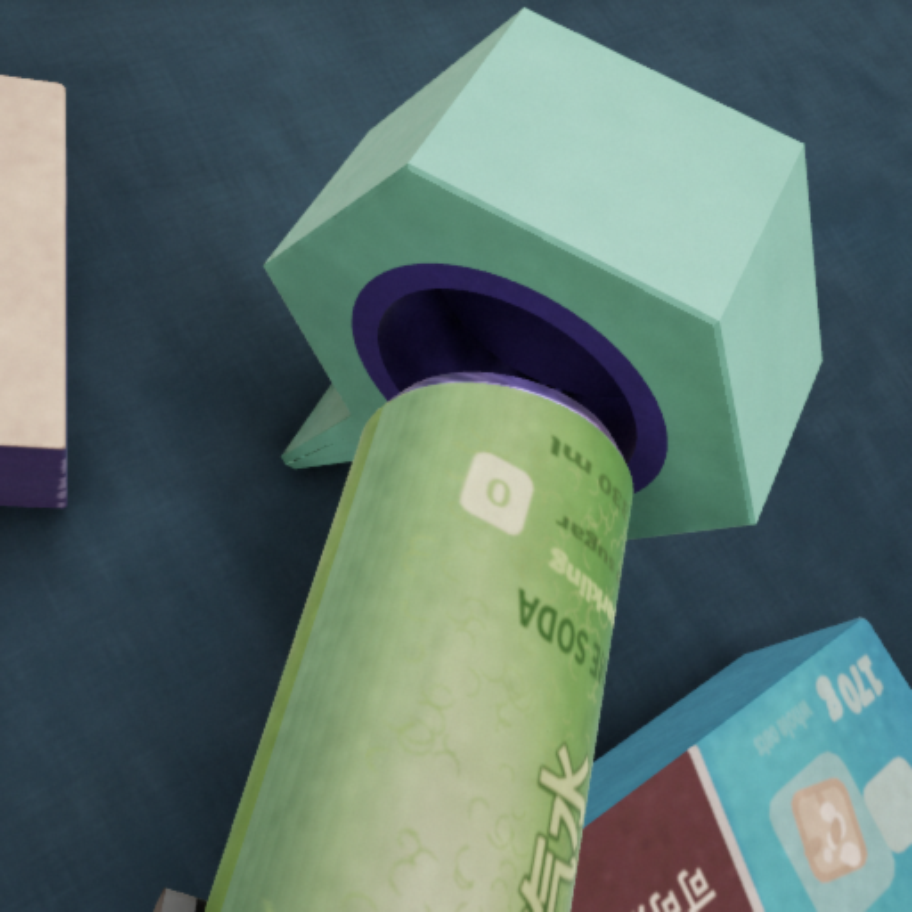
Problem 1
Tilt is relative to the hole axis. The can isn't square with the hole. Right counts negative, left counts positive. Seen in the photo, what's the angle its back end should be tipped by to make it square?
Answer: 13.4°
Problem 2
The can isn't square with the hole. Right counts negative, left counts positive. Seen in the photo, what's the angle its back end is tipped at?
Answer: -13.4°
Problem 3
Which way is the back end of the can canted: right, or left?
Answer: It's canted right.
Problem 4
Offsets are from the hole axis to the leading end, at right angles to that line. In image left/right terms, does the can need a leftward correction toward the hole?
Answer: Yes
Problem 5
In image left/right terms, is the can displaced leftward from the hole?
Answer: No
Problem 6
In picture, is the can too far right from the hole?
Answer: Yes
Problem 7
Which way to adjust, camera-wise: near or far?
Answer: Near.
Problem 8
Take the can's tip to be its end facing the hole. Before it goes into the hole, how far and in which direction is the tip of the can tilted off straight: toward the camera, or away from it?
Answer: 6.0° away from the camera
